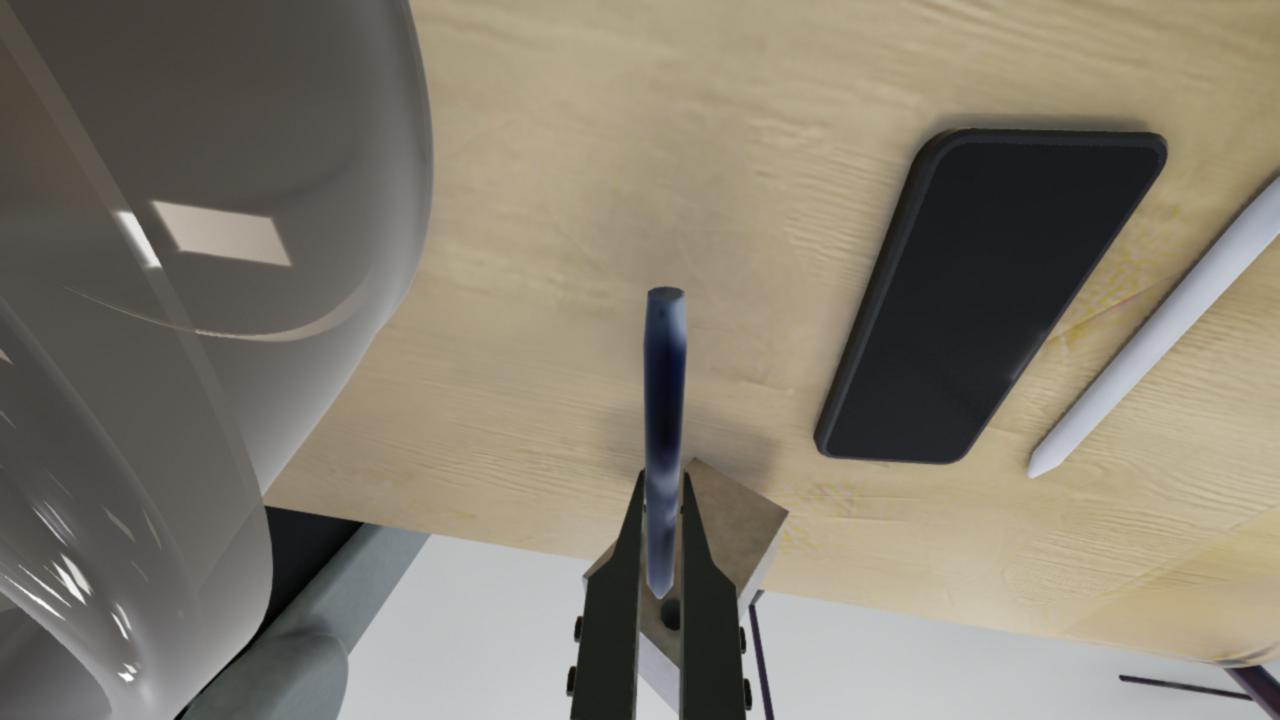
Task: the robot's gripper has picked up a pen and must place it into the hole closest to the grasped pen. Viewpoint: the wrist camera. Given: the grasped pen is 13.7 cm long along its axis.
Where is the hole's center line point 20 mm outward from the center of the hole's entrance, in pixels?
(676, 591)

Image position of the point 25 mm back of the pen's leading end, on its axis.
(660, 562)

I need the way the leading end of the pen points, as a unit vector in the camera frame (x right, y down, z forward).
[0.02, 0.84, 0.55]

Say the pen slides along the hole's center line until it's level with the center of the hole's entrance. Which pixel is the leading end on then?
(659, 608)

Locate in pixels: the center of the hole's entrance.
(674, 614)

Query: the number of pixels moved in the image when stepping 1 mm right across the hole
2.3

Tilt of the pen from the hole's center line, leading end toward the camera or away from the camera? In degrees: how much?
toward, 1°

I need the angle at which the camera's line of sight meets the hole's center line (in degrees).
23°

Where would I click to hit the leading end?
(659, 594)

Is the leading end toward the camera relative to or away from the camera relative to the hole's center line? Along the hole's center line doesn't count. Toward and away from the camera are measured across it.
away

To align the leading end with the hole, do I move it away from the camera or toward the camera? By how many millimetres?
toward, 1.8 mm
